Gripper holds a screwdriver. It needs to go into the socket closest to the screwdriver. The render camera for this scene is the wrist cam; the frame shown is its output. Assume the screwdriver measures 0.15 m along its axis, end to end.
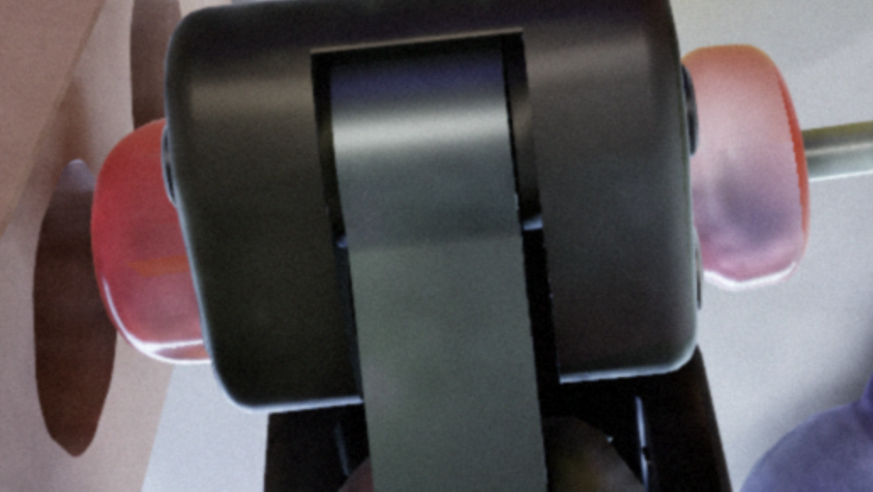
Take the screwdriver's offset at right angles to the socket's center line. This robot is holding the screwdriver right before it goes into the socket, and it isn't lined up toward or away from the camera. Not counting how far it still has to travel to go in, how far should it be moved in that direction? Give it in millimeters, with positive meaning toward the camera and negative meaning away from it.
+1.2 mm
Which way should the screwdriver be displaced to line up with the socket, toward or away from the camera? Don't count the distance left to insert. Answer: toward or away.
toward
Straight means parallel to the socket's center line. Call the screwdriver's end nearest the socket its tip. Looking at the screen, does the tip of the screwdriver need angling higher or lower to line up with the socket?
Higher
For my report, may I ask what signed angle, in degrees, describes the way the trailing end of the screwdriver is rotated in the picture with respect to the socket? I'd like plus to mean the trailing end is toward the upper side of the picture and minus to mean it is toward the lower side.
+6°
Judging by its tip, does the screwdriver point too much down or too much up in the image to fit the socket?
down
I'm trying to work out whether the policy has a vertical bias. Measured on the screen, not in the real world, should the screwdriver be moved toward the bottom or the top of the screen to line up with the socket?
Bottom
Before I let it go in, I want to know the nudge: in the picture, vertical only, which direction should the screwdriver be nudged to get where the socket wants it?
Down
